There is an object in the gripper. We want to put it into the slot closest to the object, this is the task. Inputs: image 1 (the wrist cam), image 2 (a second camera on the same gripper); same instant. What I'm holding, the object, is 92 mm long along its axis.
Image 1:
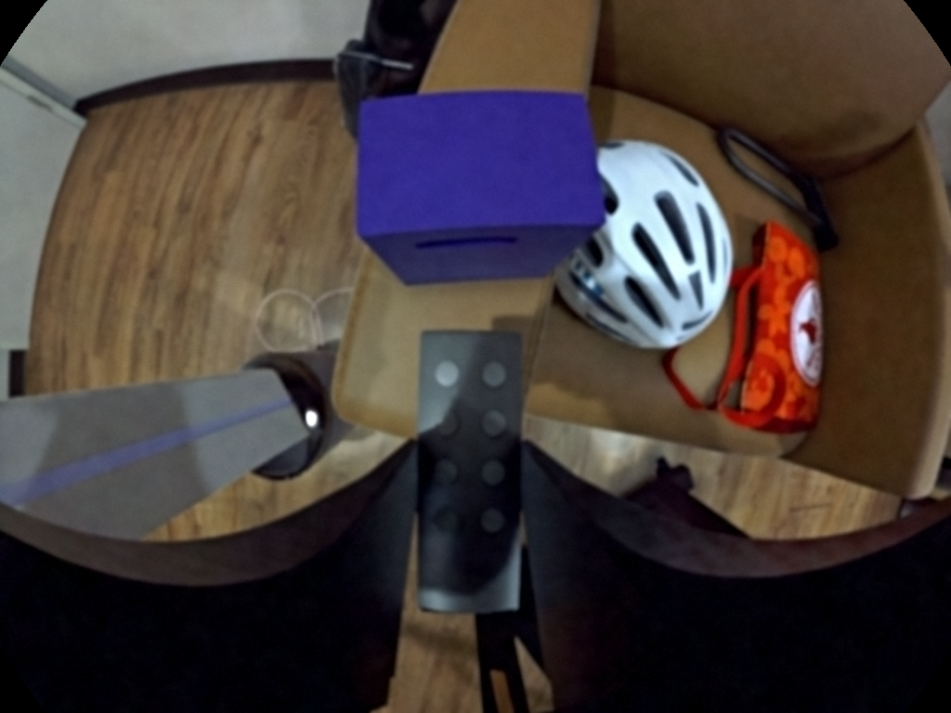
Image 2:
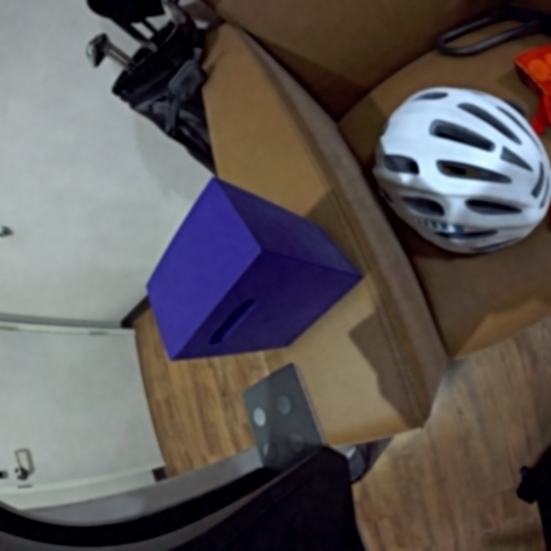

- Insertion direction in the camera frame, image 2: [-0.48, -0.73, 0.49]
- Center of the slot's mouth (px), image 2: (231, 323)

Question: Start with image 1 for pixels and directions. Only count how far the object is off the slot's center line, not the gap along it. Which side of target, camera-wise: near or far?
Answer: Far.

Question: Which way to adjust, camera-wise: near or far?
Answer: Near.
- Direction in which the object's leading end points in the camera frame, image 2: [-0.29, -0.74, 0.60]
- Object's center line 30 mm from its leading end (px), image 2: (290, 448)

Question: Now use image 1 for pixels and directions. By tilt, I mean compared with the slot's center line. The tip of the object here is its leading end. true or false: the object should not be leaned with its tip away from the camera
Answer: true

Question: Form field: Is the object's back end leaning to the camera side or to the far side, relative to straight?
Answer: The back end leans 12° to the camera side.
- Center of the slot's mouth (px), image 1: (466, 242)
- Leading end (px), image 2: (267, 379)
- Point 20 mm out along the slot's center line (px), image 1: (470, 304)

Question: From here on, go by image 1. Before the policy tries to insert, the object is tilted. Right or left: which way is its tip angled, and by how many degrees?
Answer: Right, 4 degrees

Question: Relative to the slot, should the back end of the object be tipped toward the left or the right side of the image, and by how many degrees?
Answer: Toward the right side, 4 degrees
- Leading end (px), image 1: (471, 332)
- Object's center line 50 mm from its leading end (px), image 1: (469, 490)
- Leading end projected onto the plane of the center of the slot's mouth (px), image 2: (237, 323)
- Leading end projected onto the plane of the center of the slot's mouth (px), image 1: (465, 245)
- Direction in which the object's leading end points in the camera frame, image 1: [0.01, -0.98, 0.18]

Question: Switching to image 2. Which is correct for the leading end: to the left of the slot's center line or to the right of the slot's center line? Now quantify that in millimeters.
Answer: Right, 2.7 mm

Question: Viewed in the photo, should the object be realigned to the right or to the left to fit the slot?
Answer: Left

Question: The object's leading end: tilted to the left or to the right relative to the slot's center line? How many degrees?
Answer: Right, 11°

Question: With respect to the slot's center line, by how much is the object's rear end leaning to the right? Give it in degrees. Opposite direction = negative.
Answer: -11
